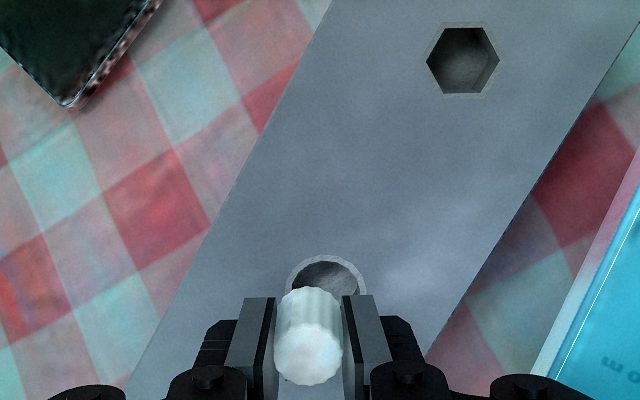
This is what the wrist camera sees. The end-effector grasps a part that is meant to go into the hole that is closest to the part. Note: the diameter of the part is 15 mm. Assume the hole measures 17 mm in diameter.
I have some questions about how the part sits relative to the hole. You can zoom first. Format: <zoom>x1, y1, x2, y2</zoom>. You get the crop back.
<zoom>210, 250, 360, 400</zoom>
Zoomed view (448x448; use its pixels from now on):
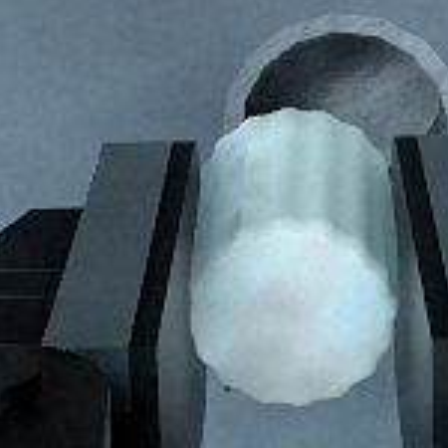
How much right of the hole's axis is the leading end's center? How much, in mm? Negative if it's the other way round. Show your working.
Leading end at (295, 194), hole at (344, 130)
Gap along the axis ≈ 14.3 mm
Pushed straight in, it lands at (300, 126)
Its miss has a component of 44.2 px left
Scale that way ≈ 12.0 px/mm
Offset = 44.2 / 12.0 = 3.7 mm
Final answer: -3.7
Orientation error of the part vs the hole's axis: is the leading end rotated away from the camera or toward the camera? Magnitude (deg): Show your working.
If it were straight, the part would be seen about 23° from end-on
It's seen about 27° from end-on
Its tail end leans 27 - 23 = 4° away from the camera, so its leading end points toward the camera
Final answer: toward, 4°
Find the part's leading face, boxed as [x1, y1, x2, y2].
[197, 103, 394, 282]
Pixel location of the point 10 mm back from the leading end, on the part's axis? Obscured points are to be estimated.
(294, 257)
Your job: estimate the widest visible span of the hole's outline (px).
207 px
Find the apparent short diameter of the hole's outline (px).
192 px
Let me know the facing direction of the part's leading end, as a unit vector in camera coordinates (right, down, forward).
[0.00, -0.30, 0.95]
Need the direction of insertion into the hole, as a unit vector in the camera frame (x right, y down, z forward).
[0.01, -0.24, 0.97]
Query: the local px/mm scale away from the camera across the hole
11.3
